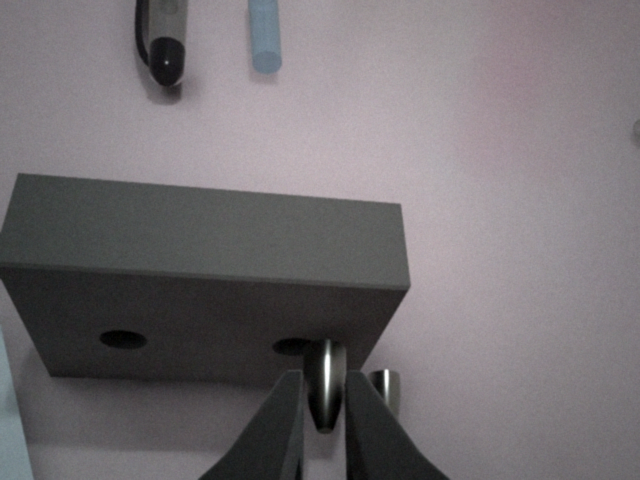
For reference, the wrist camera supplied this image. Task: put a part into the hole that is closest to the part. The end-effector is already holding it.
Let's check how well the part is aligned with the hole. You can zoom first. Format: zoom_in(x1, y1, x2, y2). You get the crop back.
zoom_in(220, 300, 400, 480)
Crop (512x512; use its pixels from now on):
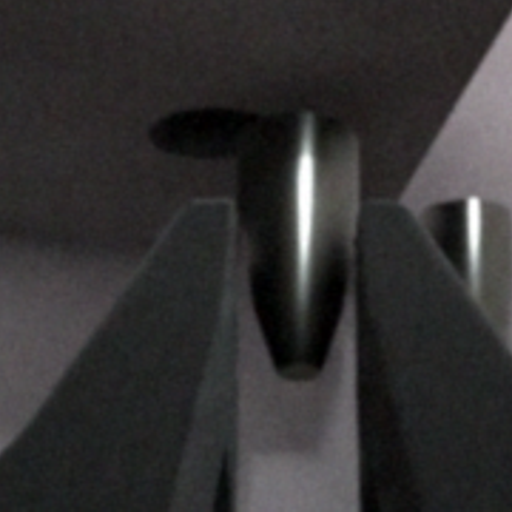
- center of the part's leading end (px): (296, 137)
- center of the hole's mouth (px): (212, 134)
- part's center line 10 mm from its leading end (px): (298, 280)
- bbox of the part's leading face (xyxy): [236, 108, 357, 165]
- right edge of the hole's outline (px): (276, 132)
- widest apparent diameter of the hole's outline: 127 px
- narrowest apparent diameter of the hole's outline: 51 px
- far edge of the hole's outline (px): (213, 159)
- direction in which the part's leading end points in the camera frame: [-0.01, -0.79, 0.61]
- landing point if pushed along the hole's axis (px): (296, 109)
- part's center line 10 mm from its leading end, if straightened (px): (302, 285)
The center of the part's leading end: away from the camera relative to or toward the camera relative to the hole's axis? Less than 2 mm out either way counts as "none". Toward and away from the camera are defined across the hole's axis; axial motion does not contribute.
toward
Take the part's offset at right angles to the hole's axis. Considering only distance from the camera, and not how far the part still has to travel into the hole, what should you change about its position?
Move it farther from the camera
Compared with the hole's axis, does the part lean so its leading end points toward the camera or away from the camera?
away
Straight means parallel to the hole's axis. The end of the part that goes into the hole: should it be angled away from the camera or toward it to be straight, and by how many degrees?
Toward the camera, 5°
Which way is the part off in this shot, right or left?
It's off to the right.
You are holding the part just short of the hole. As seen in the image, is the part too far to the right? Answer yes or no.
Yes
